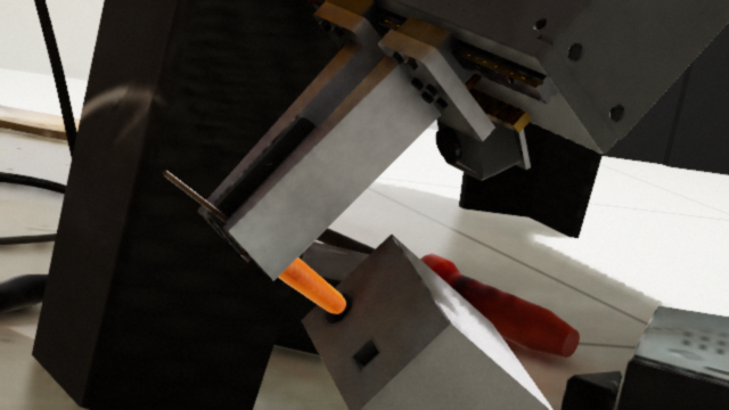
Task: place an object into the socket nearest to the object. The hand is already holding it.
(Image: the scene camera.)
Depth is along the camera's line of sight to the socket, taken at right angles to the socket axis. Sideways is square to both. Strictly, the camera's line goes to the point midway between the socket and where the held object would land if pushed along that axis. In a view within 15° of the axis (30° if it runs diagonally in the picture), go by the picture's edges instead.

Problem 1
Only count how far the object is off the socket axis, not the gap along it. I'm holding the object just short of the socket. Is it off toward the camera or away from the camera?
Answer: It's off toward the camera.
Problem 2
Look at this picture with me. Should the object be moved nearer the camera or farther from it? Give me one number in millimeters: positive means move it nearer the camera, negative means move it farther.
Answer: -4.0 mm
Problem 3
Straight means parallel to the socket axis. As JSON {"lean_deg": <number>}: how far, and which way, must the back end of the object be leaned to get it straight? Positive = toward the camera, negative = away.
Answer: {"lean_deg": -4}
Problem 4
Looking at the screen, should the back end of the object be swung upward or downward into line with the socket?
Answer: upward
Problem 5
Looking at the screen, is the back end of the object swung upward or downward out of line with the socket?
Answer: downward
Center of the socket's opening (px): x=339, y=308
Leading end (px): x=340, y=307
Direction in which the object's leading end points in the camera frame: [0.62, 0.51, 0.60]
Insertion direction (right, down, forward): [0.63, 0.56, 0.53]
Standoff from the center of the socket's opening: 2.5 mm
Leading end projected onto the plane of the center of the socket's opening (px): x=345, y=311
